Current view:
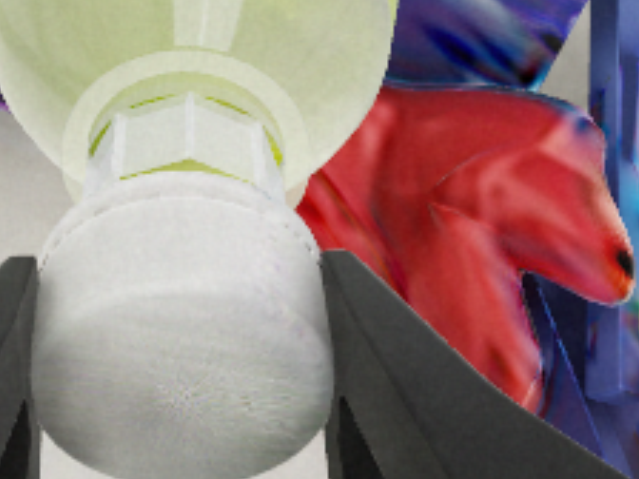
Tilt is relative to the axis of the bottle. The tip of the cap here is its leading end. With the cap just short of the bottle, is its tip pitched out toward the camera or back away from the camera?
Out toward the camera
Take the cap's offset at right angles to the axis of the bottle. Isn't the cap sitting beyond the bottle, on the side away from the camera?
No
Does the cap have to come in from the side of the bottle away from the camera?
No
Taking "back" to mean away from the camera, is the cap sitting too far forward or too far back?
too far forward
